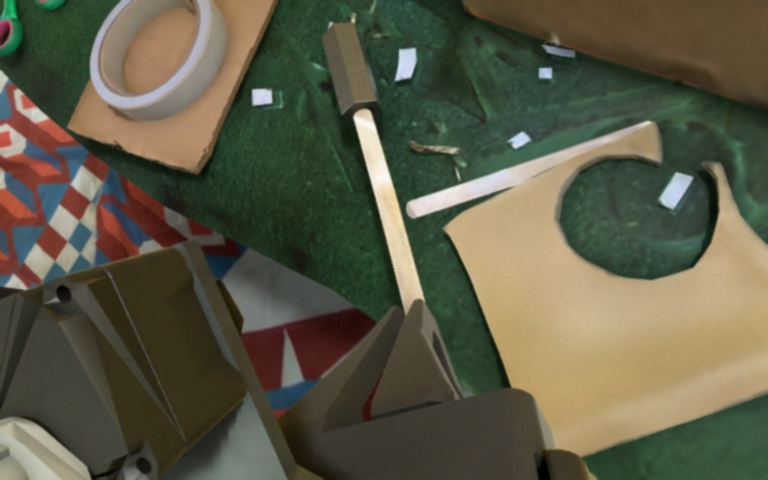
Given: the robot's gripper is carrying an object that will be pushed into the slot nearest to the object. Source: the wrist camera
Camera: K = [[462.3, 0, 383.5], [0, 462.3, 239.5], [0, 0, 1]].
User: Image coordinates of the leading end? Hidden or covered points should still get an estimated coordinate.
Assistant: (361, 110)
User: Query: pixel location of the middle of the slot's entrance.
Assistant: (362, 113)
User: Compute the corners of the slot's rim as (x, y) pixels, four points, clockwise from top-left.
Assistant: (350, 115), (371, 106), (374, 111), (353, 119)
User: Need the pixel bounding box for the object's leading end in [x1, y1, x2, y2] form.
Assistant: [353, 107, 369, 114]
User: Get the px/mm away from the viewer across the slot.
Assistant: 1.2
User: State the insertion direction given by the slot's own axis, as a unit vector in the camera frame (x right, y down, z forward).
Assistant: [-0.24, -0.92, 0.32]
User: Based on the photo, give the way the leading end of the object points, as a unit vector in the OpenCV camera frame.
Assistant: [-0.24, -0.91, 0.33]
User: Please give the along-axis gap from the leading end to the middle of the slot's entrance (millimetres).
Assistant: 2.2 mm
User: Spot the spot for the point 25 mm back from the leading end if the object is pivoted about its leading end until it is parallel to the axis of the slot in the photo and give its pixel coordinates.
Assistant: (373, 154)
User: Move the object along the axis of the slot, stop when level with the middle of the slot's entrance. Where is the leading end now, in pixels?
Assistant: (360, 107)
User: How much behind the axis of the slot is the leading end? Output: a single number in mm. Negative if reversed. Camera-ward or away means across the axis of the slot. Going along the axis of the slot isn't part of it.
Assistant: -5.7
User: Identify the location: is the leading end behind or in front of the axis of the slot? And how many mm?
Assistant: In front, 5.7 mm
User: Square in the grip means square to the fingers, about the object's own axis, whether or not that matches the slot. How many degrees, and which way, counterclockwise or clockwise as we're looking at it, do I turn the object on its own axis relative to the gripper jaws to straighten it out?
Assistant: 14 degrees counterclockwise
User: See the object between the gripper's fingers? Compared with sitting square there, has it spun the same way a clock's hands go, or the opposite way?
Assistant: It has spun the same way as a clock's hands, by 14°.
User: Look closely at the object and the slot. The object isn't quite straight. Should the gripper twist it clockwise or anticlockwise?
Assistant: anticlockwise
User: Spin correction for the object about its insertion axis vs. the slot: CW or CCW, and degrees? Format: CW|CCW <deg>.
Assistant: CCW 8
